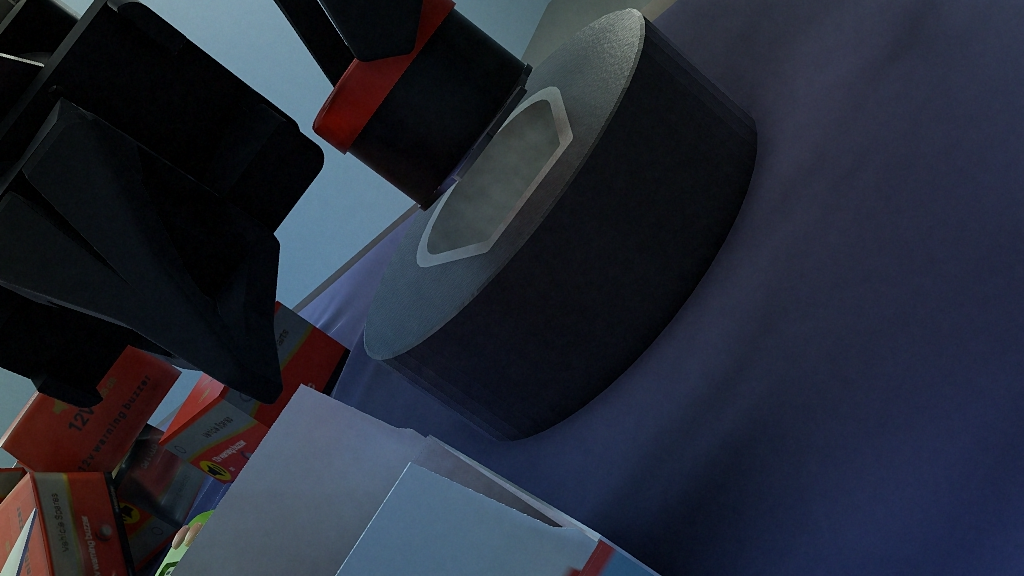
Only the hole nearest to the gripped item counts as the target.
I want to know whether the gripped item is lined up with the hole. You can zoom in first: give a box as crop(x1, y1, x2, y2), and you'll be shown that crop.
crop(290, 0, 680, 390)
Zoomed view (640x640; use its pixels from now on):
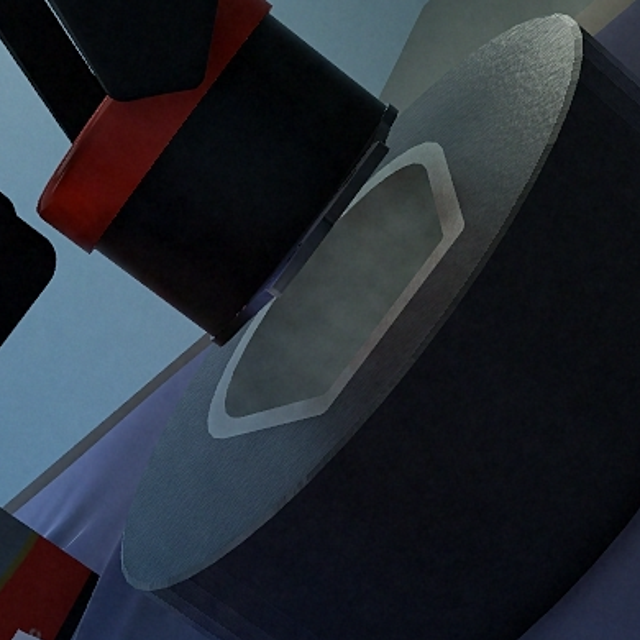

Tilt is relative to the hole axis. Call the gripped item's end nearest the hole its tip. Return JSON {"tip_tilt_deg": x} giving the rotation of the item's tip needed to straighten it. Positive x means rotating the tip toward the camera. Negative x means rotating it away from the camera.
{"tip_tilt_deg": -8}
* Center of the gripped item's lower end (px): (312, 227)
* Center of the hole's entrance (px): (333, 293)
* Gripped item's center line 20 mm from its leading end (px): (216, 154)
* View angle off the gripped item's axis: 86 degrees
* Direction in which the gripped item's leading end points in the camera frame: [0.79, 0.59, 0.18]
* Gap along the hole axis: 10 mm
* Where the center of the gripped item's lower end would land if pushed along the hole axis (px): (356, 263)
